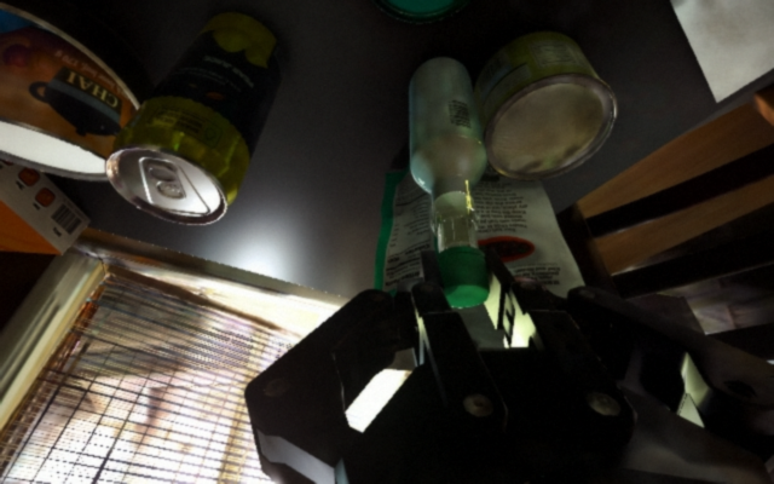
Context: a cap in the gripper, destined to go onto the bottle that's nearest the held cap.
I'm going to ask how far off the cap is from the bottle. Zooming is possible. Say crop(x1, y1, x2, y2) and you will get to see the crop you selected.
crop(380, 200, 510, 330)
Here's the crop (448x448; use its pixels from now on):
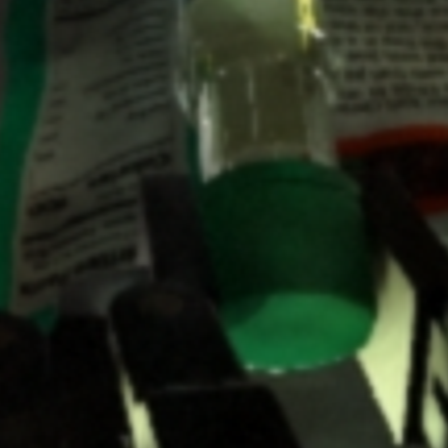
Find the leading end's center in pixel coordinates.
x=273, y=207
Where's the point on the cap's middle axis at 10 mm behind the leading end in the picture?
x=280, y=269
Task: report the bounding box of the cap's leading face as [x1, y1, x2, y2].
[186, 157, 362, 251]
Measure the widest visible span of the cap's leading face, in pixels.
176
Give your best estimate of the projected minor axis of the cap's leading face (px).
93
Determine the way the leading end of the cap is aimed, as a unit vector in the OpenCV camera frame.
[0.02, -0.81, 0.59]
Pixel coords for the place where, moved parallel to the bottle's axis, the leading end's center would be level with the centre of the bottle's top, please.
x=267, y=155
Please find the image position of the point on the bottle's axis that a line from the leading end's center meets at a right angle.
x=276, y=232
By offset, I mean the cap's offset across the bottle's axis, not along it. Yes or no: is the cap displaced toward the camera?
Yes
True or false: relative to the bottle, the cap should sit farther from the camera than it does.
True
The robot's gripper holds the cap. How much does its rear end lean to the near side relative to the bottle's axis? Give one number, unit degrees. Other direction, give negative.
0
